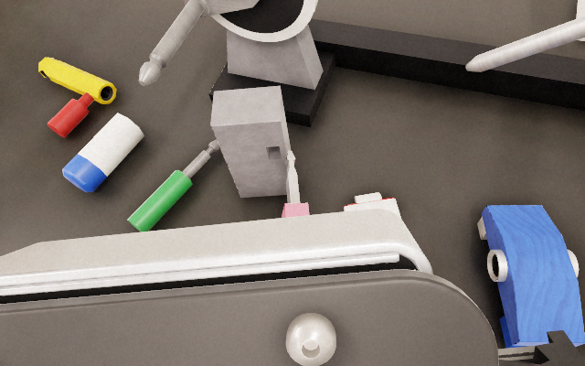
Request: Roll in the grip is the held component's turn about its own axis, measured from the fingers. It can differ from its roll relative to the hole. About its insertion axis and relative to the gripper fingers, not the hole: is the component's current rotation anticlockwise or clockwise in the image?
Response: clockwise
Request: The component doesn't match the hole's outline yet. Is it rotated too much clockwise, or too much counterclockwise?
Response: It's rotated too much clockwise.
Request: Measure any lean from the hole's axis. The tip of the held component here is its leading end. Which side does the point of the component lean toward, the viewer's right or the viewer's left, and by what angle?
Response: The viewer's left, 3°
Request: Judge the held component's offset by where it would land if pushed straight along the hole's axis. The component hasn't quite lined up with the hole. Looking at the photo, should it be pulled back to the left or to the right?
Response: It should be pulled back to the left.
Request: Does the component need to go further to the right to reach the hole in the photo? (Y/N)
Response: N
